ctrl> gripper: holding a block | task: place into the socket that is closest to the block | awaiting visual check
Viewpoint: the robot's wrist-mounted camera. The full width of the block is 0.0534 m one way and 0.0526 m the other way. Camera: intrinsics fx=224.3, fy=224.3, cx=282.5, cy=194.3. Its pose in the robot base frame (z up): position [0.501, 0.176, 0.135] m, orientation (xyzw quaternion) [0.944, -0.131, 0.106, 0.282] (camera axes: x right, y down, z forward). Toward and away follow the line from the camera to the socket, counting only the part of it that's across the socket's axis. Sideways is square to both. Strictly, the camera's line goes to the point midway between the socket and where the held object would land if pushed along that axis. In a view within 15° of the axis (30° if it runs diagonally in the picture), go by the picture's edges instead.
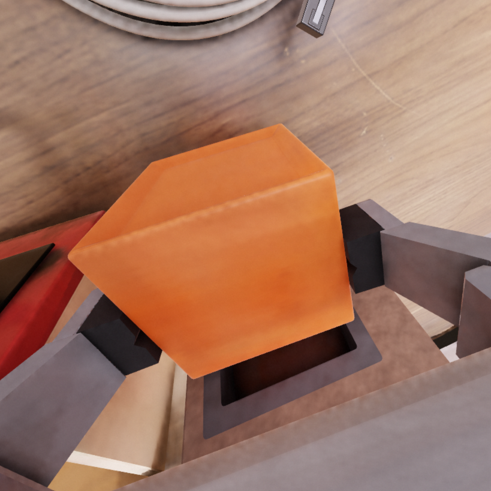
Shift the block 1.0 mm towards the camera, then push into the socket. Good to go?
Not yet. That move goes the wrong way. Swing the block's rear end 5° towards the camera, pivoting on its leading end. Roll it 3° counterclockwise, as seen from its rear end. Shift the block 1.0 mm away from the camera. Then guide it straight in.
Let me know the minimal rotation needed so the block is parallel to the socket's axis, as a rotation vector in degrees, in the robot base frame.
[5, 0, -2]
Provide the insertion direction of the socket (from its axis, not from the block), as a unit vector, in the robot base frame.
[0.00, -1.00, 0.00]
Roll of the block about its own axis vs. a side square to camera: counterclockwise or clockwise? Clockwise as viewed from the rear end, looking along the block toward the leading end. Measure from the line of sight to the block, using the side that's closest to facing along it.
Clockwise
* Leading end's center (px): (264, 283)
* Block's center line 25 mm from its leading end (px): (245, 238)
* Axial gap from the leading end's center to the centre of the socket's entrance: 23.1 mm
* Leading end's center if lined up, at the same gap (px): (263, 281)
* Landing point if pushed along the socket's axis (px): (276, 311)
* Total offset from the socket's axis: 1.1 mm
